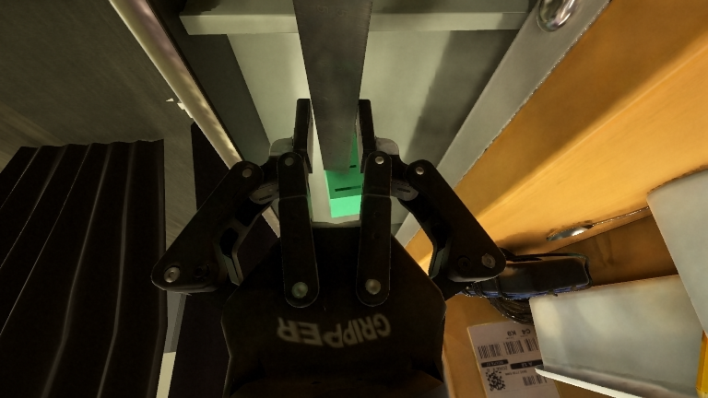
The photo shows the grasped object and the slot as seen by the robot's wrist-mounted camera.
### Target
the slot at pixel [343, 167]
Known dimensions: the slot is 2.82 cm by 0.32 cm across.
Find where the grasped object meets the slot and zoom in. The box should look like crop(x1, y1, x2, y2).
crop(260, 50, 420, 210)
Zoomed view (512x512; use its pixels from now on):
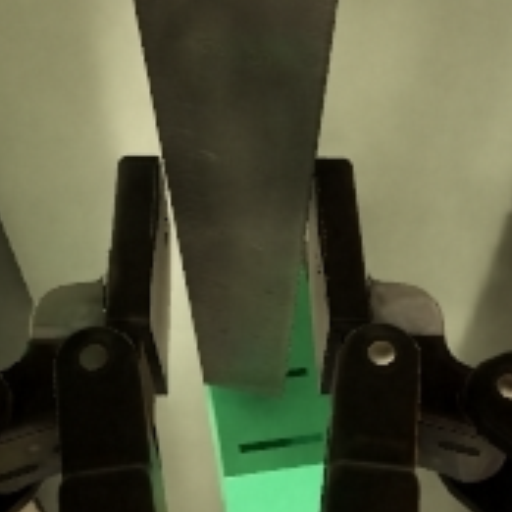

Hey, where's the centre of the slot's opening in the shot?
(267, 376)

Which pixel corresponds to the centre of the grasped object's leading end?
(243, 390)

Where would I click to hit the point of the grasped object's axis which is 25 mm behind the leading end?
(242, 364)

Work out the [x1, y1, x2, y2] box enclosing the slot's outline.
[226, 367, 308, 385]

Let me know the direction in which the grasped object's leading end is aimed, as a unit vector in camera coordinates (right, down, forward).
[-0.06, 0.20, 0.98]

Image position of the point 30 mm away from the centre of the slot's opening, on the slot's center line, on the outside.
(269, 321)

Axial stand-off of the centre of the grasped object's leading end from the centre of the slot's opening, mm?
11.1 mm

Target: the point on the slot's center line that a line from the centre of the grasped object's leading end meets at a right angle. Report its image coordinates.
(268, 357)

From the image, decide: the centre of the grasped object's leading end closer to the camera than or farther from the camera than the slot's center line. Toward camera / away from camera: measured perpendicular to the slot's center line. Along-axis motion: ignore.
Closer

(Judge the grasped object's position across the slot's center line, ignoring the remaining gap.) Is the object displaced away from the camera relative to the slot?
No

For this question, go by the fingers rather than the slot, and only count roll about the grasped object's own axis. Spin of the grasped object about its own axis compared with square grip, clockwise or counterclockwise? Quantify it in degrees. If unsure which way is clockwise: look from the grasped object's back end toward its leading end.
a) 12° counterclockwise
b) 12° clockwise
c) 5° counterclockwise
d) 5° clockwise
b

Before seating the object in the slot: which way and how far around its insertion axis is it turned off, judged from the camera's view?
clockwise 20°

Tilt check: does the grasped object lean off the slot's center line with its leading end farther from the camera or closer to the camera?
Farther

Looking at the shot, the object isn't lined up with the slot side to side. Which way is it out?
Left

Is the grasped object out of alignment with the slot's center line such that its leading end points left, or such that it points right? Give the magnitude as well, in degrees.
0°
